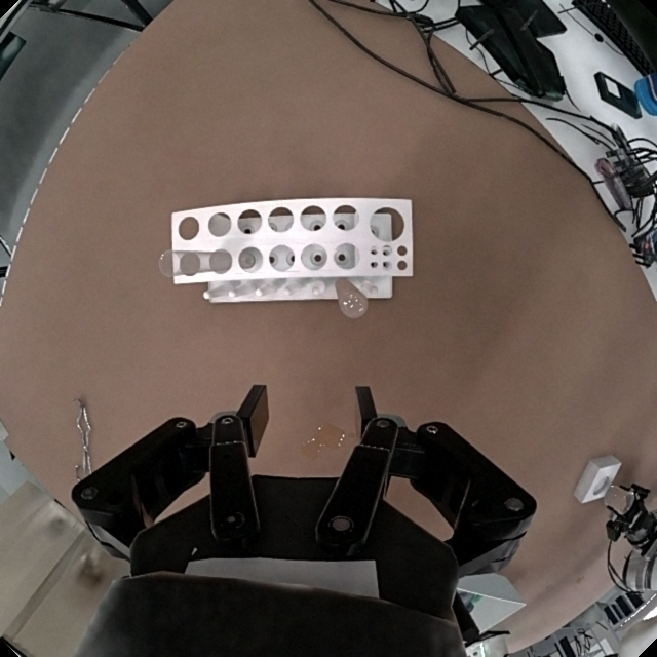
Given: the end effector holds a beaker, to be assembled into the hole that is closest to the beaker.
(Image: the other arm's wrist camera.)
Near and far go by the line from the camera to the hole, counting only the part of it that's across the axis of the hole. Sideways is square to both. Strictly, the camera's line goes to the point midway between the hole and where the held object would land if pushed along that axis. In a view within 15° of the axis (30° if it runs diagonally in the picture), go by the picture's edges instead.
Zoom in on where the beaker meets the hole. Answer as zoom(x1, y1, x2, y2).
zoom(540, 450, 650, 560)
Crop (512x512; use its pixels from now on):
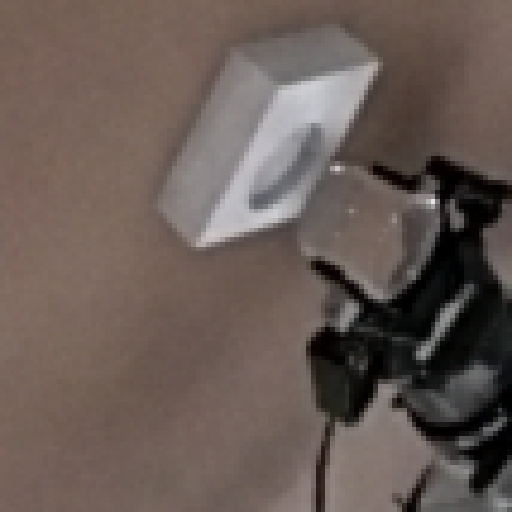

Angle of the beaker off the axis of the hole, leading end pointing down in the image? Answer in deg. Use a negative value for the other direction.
11

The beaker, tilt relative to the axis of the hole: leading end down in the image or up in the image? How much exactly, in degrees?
Down, 11°

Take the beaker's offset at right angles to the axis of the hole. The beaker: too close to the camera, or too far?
Too far

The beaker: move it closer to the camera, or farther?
Closer

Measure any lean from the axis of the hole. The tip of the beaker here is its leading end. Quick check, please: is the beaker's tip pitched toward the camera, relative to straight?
No

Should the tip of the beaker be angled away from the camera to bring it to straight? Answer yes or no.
no
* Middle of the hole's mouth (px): x=285, y=167
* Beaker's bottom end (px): x=324, y=207
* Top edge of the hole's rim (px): x=320, y=125
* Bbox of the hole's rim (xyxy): [247, 123, 323, 210]
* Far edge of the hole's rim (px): x=300, y=181
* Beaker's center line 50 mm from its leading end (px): x=392, y=242
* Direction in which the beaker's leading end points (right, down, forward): [0.08, 0.09, 0.99]
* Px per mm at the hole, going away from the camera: 0.8
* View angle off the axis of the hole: 64°
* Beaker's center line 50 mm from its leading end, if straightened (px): x=386, y=268
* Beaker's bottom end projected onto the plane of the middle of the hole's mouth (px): x=298, y=182
